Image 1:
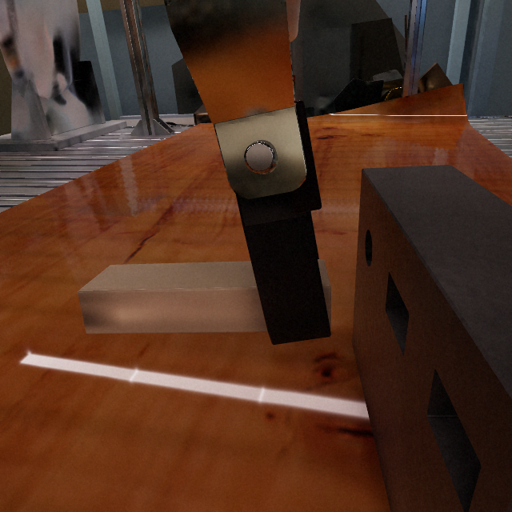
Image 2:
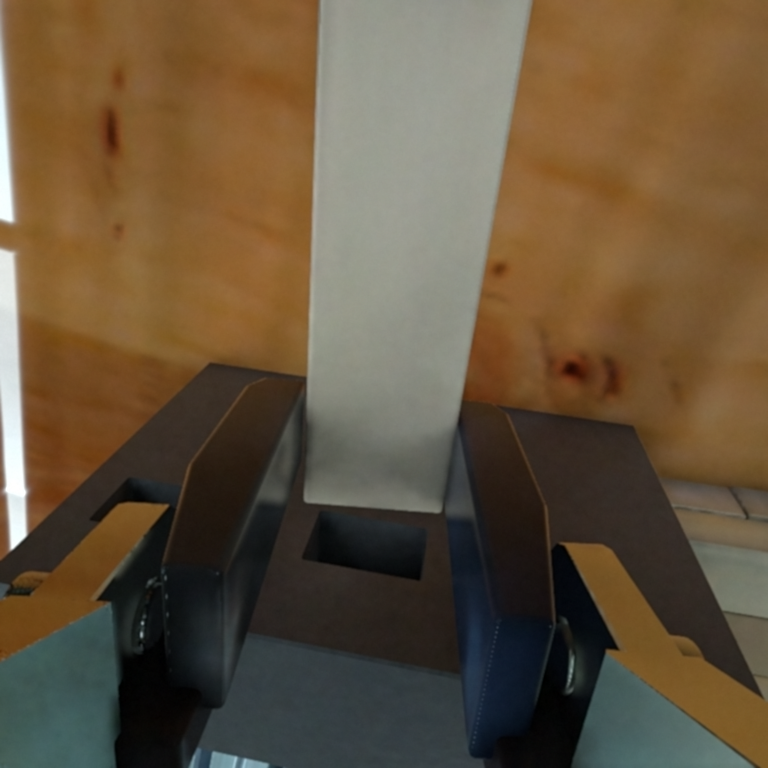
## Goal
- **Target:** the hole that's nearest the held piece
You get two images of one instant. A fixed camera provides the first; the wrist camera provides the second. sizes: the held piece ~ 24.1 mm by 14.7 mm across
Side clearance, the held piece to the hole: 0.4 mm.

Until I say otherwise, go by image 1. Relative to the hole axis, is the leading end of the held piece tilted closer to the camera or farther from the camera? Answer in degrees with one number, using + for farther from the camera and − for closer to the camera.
-0.4
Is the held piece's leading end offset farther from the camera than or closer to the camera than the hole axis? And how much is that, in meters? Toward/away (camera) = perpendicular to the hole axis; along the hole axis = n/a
closer, 0.0030 m
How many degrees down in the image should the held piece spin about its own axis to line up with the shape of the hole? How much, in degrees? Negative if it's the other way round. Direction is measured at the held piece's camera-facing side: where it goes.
8.4
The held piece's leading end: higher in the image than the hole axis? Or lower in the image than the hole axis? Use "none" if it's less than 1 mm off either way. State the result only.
higher
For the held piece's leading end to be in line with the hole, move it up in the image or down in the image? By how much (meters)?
down, 0.0062 m
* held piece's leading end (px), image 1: (327, 292)
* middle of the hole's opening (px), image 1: (395, 311)
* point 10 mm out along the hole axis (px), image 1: (363, 312)
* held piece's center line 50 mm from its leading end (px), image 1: (172, 295)
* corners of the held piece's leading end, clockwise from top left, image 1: (324, 258), (331, 286), (331, 332), (324, 298)
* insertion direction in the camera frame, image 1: [1.00, -0.03, -0.08]
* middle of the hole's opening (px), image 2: (367, 543)
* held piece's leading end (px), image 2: (373, 483)
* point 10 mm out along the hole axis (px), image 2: (371, 506)
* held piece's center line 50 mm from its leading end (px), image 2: (402, 203)
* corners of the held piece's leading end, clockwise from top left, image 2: (313, 455), (435, 465), (441, 514), (303, 504)
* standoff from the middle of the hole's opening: 0.0214 m
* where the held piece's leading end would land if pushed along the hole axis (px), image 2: (365, 567)
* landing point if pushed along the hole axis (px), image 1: (397, 291)
